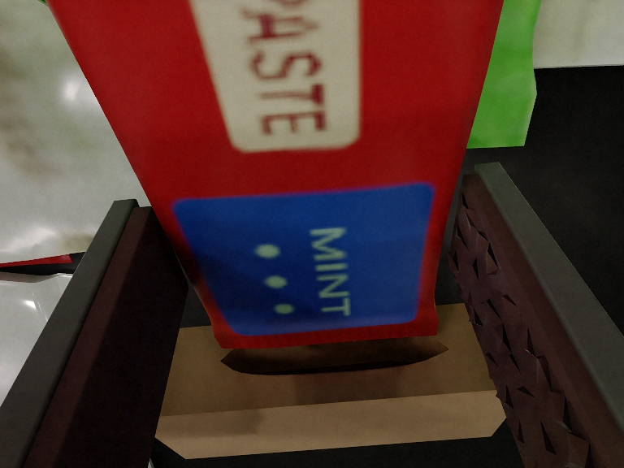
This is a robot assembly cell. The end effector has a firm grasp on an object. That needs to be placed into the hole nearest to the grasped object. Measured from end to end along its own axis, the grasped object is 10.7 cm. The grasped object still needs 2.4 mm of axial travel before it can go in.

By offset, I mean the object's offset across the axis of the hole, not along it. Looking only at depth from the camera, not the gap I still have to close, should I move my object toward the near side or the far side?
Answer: Toward the near side.
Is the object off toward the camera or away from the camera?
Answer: away from the camera
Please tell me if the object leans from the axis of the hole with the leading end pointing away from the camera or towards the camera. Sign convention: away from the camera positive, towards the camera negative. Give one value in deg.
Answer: -1
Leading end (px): (327, 341)
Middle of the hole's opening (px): (332, 354)
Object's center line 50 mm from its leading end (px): (298, 179)
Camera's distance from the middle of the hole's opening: 10.4 cm
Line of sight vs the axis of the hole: 24°
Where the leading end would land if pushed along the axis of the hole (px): (328, 346)
